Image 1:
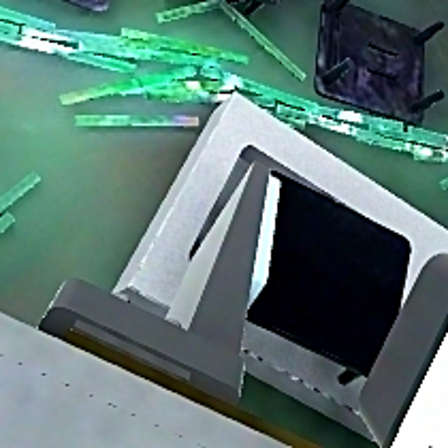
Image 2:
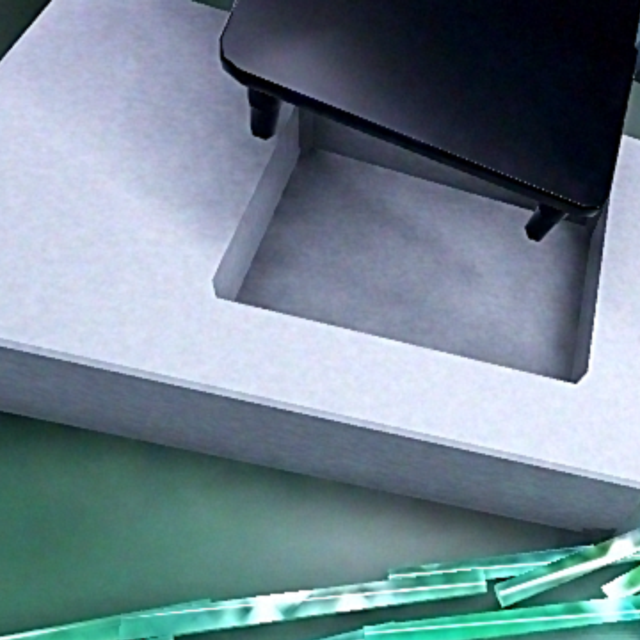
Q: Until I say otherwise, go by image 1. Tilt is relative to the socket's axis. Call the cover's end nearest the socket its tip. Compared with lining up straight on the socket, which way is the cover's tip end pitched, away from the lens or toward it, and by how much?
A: Toward the lens, 3°
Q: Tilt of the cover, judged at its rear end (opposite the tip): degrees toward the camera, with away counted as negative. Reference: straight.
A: -3°
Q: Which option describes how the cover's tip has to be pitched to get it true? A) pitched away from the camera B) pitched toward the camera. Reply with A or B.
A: A
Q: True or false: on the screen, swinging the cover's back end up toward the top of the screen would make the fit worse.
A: True
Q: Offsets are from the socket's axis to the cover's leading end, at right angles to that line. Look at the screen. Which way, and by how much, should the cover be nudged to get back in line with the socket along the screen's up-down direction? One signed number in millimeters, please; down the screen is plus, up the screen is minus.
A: -14.2 mm
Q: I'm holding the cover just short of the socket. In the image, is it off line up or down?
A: down
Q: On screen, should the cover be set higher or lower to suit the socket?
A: higher
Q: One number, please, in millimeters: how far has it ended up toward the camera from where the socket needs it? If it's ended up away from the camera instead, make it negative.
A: +8.3 mm
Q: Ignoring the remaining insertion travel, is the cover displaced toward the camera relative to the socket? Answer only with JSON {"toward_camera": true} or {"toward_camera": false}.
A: {"toward_camera": true}
